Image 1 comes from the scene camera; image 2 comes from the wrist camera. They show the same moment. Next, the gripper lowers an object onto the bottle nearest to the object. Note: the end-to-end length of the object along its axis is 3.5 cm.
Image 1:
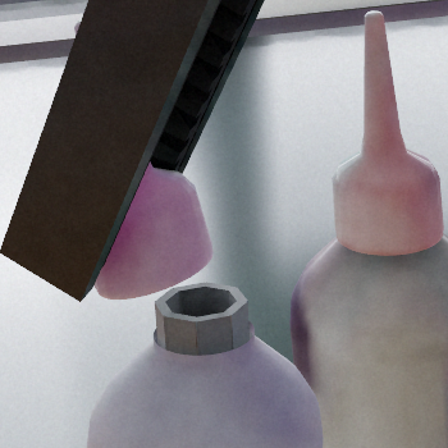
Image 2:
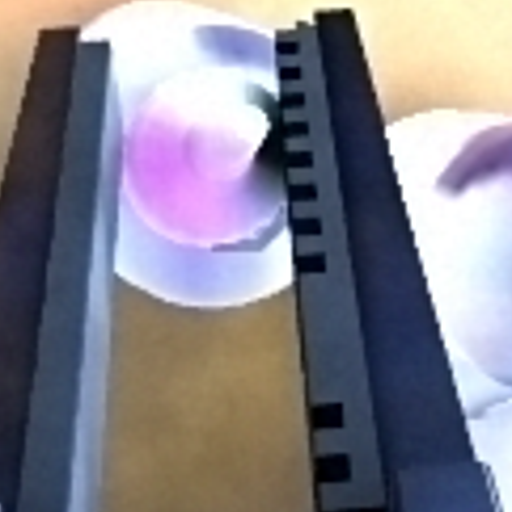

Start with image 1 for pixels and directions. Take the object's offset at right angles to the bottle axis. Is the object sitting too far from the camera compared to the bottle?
No

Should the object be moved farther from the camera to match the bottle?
Yes

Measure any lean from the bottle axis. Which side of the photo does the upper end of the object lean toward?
The left.

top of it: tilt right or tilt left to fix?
right

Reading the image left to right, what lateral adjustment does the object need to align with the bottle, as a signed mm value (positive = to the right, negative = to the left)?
+5.8 mm

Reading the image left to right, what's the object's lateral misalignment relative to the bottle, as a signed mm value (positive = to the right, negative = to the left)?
-5.8 mm

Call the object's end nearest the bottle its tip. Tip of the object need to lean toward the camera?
No

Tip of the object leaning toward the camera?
Yes
